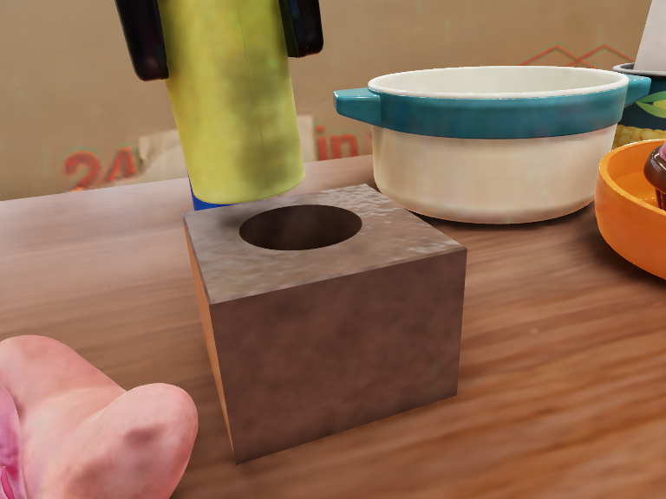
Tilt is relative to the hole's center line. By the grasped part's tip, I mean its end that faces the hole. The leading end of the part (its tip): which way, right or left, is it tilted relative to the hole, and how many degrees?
Right, 4°
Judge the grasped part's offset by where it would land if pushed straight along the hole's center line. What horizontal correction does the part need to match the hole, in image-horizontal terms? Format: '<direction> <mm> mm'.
right 12.2 mm
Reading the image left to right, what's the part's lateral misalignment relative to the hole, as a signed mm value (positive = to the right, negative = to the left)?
-12.2 mm
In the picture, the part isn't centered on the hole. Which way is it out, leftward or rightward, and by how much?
Leftward, 12.2 mm
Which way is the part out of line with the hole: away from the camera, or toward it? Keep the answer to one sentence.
It is out of line away from the camera.
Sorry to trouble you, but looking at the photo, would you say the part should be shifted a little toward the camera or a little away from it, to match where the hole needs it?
toward
